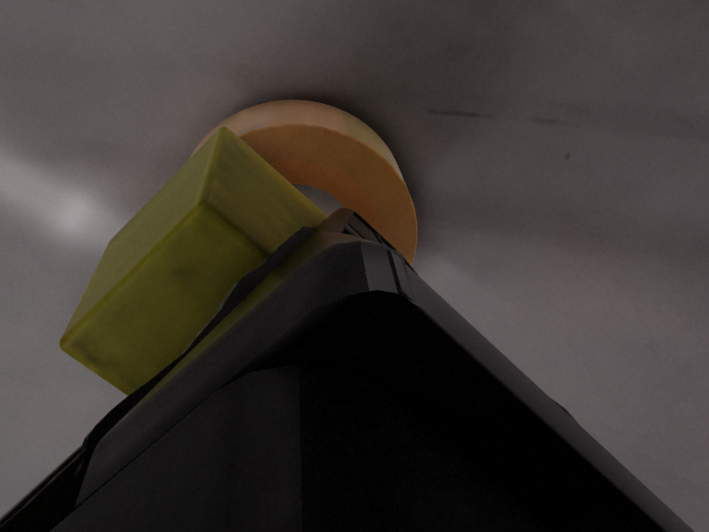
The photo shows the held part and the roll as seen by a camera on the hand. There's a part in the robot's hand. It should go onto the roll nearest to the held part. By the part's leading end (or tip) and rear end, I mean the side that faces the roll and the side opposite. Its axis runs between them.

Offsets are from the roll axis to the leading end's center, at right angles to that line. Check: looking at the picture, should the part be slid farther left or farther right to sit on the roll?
Farther right
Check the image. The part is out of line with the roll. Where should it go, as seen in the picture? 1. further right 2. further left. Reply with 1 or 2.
1
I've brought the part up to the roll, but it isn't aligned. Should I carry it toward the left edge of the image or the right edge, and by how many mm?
The right edge, 0.9 mm
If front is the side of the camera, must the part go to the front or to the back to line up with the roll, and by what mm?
To the back, 2.8 mm.
